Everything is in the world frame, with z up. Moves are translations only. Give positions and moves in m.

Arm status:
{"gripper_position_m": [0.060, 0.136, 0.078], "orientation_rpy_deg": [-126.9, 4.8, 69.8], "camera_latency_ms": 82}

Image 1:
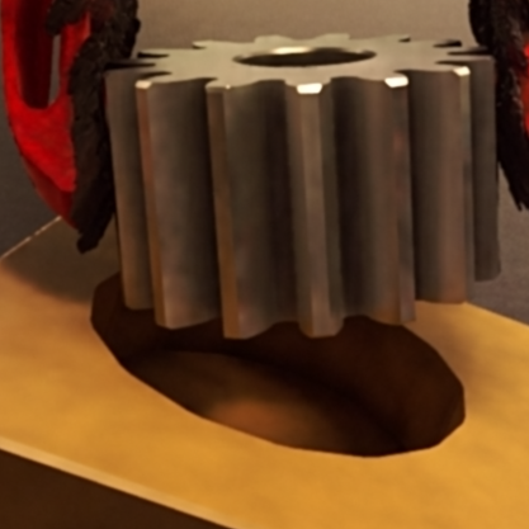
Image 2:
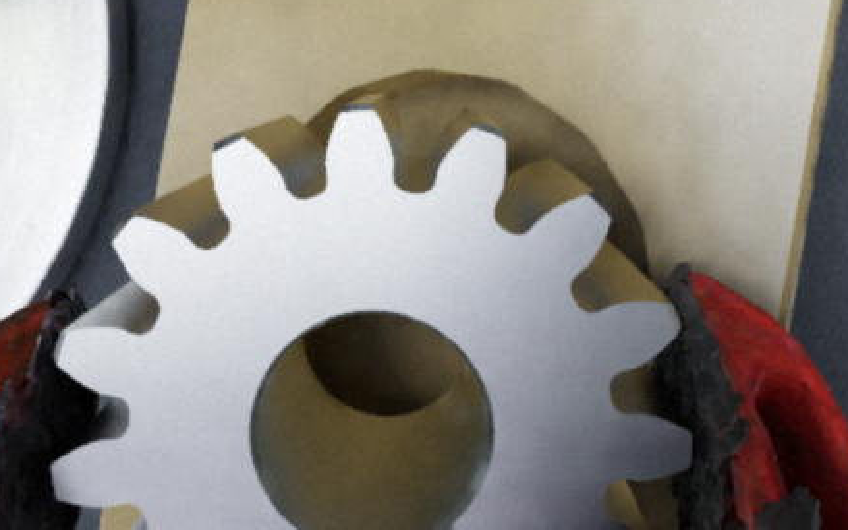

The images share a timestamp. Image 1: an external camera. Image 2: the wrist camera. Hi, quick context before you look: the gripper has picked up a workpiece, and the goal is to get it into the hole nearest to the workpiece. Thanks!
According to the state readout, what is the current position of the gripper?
[0.060, 0.136, 0.078]

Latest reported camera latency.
82 ms
